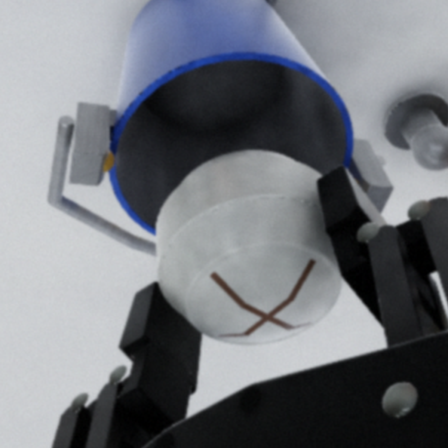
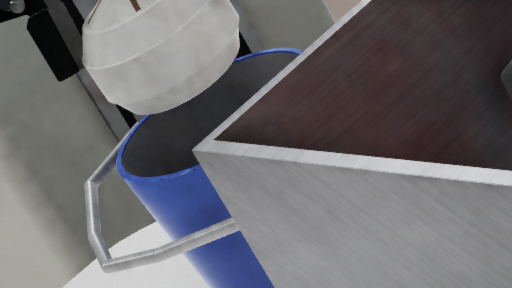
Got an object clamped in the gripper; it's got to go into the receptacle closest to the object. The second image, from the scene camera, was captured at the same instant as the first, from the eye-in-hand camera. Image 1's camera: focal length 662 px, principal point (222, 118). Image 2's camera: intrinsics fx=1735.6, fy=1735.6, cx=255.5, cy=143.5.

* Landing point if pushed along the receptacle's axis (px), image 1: (235, 169)
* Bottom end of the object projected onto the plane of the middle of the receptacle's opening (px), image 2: (209, 117)
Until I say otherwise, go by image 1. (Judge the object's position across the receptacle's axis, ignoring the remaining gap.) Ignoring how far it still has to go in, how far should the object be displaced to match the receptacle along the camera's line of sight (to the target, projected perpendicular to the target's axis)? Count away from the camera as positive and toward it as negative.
-2.7 mm
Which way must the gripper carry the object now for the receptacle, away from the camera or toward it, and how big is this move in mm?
Toward the camera, 2.7 mm.
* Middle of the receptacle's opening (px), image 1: (233, 162)
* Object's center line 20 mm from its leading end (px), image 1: (257, 266)
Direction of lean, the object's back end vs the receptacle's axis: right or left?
Left
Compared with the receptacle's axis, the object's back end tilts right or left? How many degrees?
1.6° left
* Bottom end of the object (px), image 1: (244, 205)
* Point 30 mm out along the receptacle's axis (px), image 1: (253, 242)
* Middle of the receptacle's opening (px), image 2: (213, 112)
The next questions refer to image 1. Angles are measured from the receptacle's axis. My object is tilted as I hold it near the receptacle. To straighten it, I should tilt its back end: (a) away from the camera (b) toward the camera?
b
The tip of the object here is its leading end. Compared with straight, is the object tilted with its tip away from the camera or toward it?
It's tilted with its tip toward the camera.
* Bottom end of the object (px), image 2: (186, 77)
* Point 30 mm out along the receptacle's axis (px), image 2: (163, 28)
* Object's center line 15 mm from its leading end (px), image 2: (159, 36)
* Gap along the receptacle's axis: 14.4 mm
